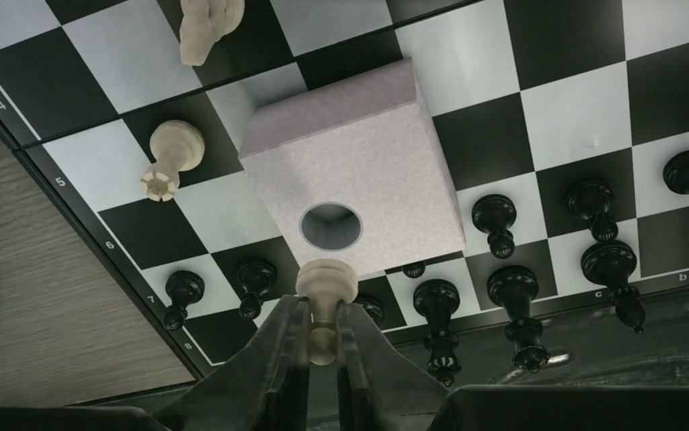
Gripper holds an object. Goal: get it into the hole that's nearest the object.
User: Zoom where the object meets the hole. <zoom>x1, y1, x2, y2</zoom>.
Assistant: <zoom>140, 40, 490, 390</zoom>
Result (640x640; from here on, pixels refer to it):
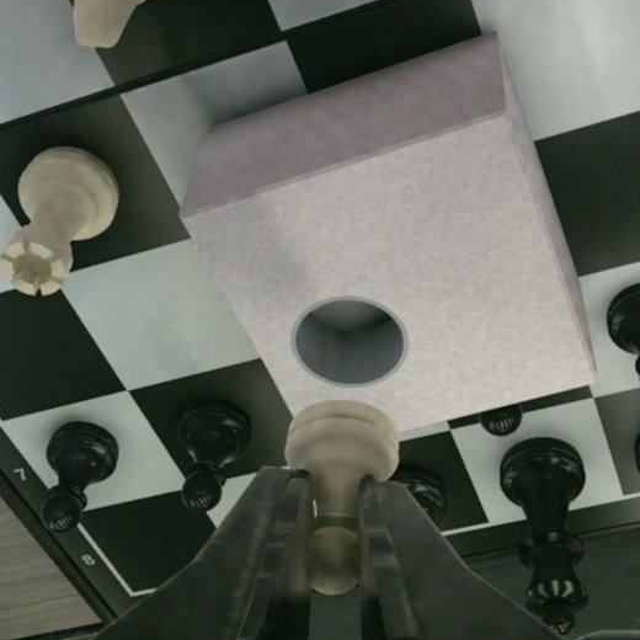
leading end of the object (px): (343, 431)
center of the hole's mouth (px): (349, 343)
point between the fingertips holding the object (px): (335, 465)
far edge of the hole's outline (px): (346, 384)
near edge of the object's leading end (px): (346, 397)
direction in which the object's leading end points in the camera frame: [0.05, -0.74, 0.67]
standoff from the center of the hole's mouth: 32 mm
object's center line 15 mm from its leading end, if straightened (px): (336, 510)
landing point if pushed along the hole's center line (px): (355, 297)
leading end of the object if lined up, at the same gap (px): (337, 479)
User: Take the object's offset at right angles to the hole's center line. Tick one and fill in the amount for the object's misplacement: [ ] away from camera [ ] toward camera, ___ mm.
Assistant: Toward camera, 10 mm
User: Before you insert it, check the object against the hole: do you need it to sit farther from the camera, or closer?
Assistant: Farther
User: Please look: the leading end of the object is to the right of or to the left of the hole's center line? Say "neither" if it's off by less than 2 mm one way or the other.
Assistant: neither
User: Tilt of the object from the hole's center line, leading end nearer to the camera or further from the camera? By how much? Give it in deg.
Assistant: nearer, 9.8 deg
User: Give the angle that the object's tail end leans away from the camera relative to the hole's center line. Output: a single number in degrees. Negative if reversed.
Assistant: 9.8
